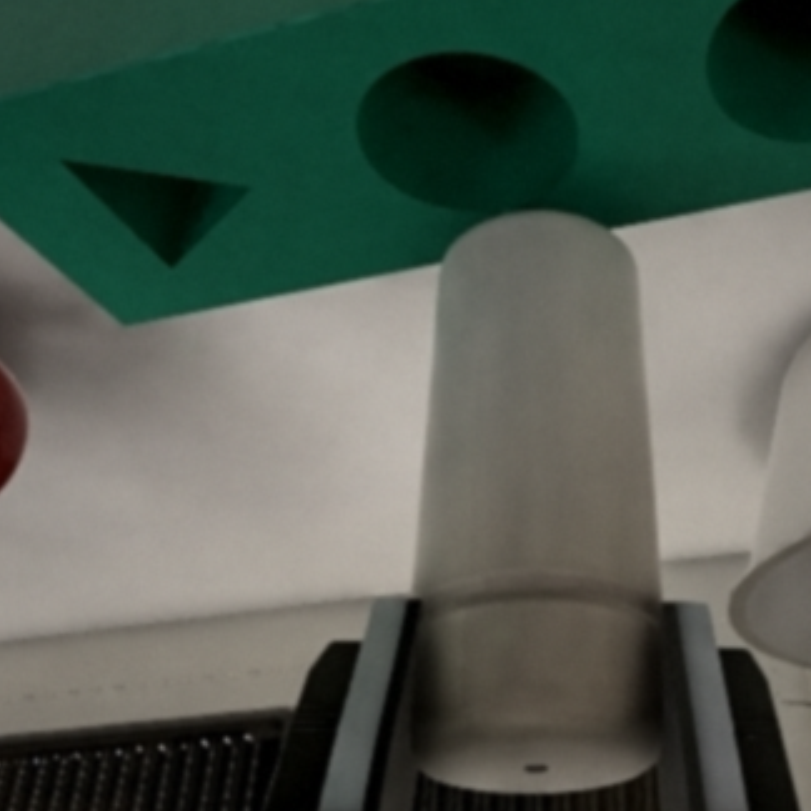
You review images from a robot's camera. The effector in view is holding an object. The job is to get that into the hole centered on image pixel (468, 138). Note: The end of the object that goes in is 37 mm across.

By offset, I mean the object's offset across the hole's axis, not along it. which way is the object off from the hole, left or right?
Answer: right

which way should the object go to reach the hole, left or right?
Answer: left

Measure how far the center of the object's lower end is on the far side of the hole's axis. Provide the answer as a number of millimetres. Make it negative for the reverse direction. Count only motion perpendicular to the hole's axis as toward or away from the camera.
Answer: 20.5

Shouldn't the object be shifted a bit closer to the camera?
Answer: Yes

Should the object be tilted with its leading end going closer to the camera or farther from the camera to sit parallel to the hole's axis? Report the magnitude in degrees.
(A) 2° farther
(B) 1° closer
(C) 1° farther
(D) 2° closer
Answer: D

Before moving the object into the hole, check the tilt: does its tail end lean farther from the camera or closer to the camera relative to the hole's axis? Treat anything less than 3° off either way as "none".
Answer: none

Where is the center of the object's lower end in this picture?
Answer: [540, 271]

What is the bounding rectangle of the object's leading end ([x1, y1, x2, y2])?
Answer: [442, 205, 636, 328]

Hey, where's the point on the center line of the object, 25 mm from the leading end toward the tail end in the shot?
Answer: [538, 384]

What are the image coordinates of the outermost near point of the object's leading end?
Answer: [546, 205]

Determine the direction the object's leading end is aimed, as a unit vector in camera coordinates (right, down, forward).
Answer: [-0.02, -0.78, 0.63]

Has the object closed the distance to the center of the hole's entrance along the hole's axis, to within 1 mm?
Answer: no

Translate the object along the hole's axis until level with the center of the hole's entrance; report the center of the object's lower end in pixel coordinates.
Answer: [541, 218]

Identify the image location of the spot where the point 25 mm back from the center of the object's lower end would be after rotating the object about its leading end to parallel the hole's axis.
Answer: [536, 386]

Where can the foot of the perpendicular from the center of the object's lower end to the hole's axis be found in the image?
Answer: [463, 193]

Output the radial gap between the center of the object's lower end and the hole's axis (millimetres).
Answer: 24.9
